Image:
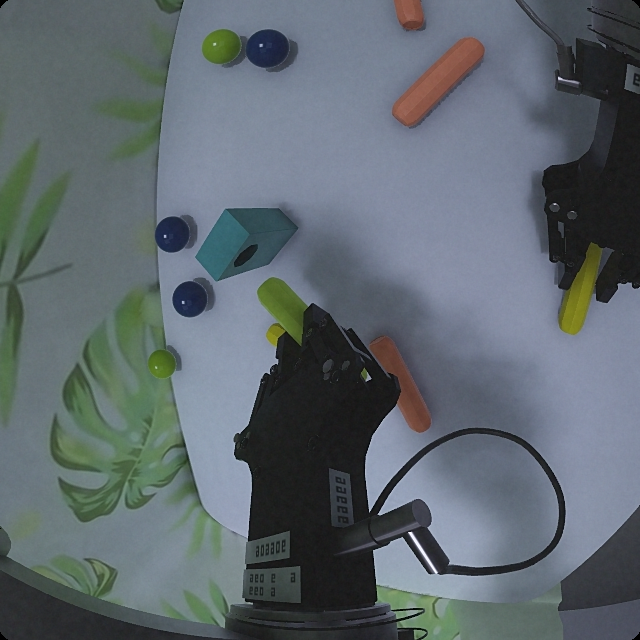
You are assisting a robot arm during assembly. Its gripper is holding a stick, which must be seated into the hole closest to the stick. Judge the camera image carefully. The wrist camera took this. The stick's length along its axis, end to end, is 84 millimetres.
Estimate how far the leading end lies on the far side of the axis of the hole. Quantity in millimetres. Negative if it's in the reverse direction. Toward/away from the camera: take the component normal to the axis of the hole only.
-3
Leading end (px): (264, 284)
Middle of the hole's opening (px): (246, 255)
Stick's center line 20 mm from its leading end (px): (286, 307)
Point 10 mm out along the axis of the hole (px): (256, 266)
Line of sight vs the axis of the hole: 71°
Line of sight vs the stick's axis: 77°
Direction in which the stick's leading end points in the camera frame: [-0.69, -0.72, 0.02]
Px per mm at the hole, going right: 1.6
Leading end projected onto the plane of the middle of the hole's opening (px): (240, 258)
